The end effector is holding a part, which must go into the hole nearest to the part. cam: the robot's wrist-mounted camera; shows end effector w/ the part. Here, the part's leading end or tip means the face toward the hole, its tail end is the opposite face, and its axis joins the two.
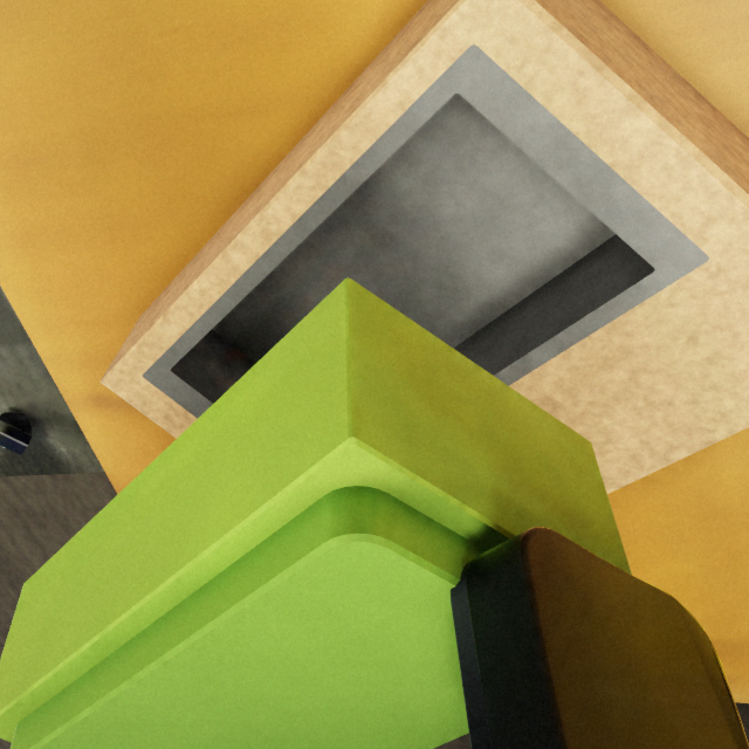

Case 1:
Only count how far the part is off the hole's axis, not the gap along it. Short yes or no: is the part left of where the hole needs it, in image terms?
Yes
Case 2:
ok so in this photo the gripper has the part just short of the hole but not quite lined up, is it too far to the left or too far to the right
too far to the left
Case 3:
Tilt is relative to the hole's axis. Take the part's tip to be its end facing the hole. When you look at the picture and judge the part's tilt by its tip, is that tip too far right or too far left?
The tip is too far left.
